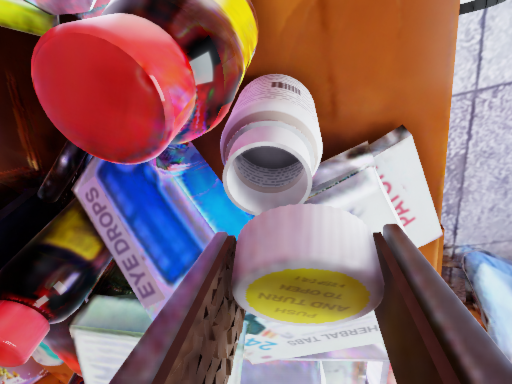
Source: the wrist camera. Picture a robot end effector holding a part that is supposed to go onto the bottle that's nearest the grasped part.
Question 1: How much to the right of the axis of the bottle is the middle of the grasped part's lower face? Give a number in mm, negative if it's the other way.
12
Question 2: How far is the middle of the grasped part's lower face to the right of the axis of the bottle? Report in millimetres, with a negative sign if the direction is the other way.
12
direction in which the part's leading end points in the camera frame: [0.07, -0.71, 0.70]
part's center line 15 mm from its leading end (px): (305, 299)
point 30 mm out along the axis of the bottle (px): (259, 244)
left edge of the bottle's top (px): (222, 181)
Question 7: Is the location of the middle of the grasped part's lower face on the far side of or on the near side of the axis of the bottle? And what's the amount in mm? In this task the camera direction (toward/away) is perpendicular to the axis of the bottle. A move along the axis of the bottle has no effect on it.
far side, 5 mm
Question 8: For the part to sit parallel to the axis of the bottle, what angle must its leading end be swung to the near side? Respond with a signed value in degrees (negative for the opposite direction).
-11
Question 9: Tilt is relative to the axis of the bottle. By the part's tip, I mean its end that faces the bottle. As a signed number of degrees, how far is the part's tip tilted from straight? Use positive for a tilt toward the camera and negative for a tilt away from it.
+11°
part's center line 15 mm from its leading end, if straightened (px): (305, 293)
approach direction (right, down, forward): [0.10, -0.57, 0.82]
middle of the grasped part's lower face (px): (303, 248)
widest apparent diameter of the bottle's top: 90 px
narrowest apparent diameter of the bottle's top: 75 px
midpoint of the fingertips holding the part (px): (305, 270)
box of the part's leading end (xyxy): [237, 203, 373, 281]
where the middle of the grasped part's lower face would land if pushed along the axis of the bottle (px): (300, 196)
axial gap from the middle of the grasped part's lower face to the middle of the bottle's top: 25 mm
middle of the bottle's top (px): (266, 182)
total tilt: 11°
